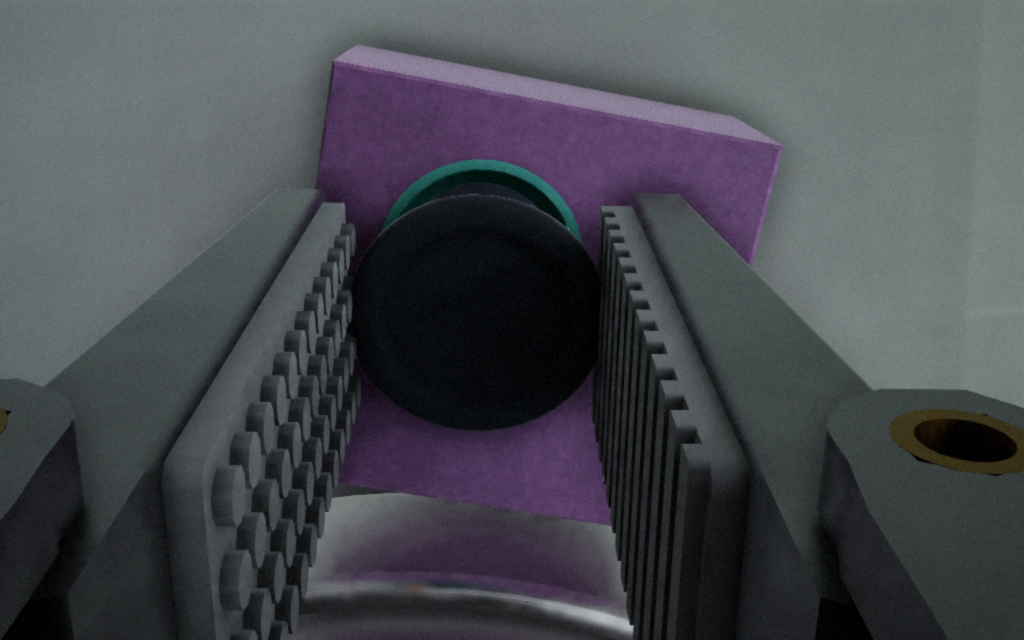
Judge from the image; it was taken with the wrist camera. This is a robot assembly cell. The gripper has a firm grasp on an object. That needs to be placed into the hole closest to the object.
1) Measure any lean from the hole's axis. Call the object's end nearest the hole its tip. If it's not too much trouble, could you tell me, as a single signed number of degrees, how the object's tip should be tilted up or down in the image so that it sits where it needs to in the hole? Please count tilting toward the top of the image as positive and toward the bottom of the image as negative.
-9°
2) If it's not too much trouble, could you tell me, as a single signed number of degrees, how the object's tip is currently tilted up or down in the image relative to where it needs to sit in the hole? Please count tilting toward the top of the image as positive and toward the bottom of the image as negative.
+9°
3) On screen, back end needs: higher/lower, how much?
Higher, 9°
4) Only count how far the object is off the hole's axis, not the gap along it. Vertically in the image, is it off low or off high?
High
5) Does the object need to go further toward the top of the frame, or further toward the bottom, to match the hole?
Further toward the bottom
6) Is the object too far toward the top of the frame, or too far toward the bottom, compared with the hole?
Too far toward the top
